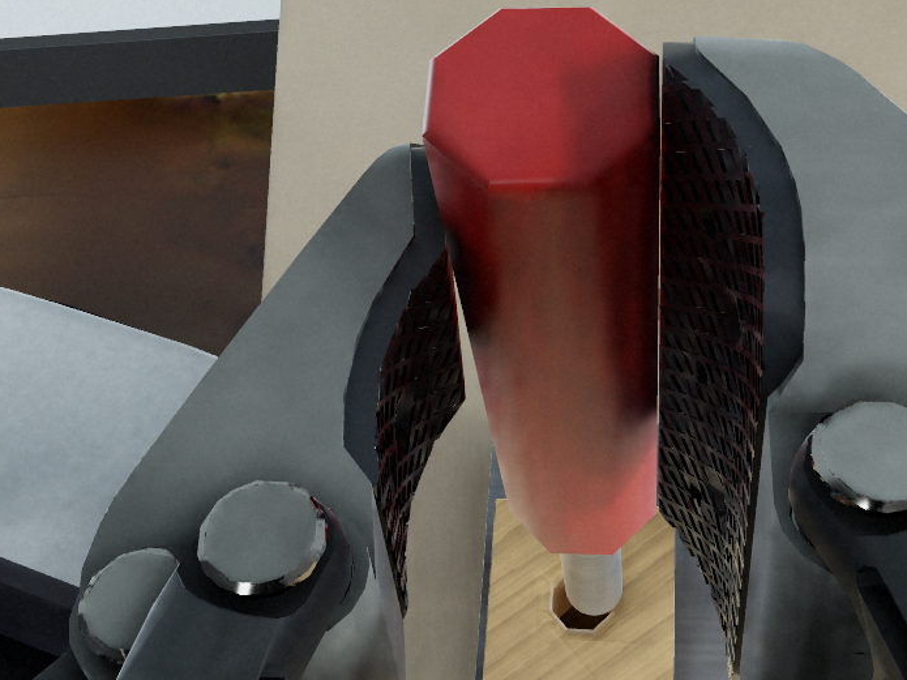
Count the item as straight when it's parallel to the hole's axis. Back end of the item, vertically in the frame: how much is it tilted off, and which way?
7°, up
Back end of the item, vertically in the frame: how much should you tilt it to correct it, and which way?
7°, down
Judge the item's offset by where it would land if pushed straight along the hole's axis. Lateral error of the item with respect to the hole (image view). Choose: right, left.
Right
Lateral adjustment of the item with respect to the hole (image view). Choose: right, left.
Left
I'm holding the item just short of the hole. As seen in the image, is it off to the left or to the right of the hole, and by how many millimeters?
To the right, 2.4 mm
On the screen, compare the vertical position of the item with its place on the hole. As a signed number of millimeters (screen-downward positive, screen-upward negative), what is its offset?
+2.4 mm
